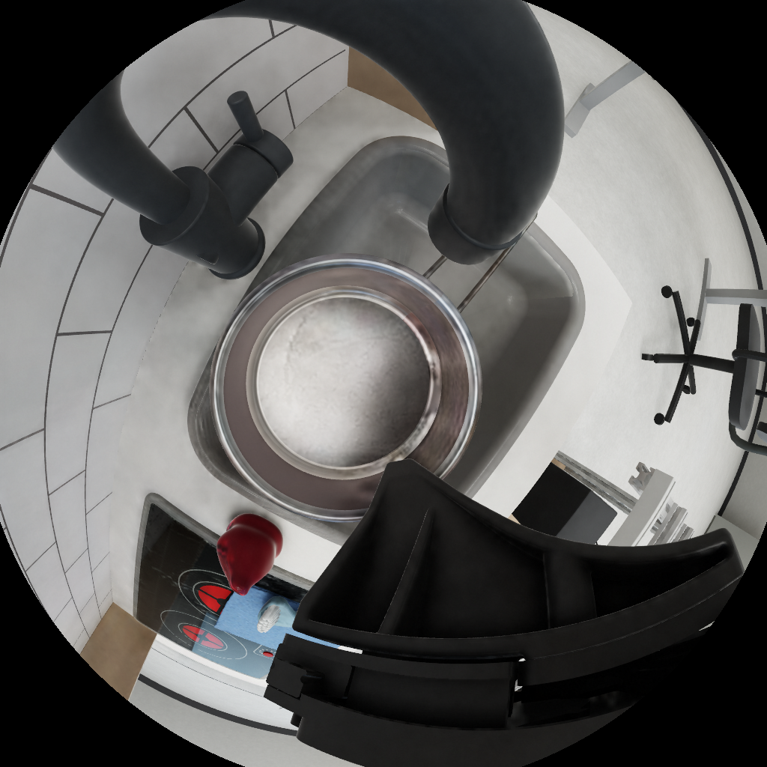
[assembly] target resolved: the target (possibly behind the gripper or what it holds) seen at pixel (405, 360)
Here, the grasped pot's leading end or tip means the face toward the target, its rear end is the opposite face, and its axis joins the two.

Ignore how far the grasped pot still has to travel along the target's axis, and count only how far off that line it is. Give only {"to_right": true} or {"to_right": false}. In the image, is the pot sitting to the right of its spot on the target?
{"to_right": false}
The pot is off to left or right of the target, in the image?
Left
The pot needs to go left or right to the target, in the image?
Right
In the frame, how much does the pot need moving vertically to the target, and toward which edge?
8.9 mm, toward the top edge
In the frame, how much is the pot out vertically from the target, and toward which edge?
8.9 mm, toward the bottom edge
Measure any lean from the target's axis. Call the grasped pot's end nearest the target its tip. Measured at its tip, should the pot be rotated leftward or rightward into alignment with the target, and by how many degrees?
Rightward, 4.2°
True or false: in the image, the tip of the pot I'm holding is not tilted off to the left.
False
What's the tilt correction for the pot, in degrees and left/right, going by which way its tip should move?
4.2° right
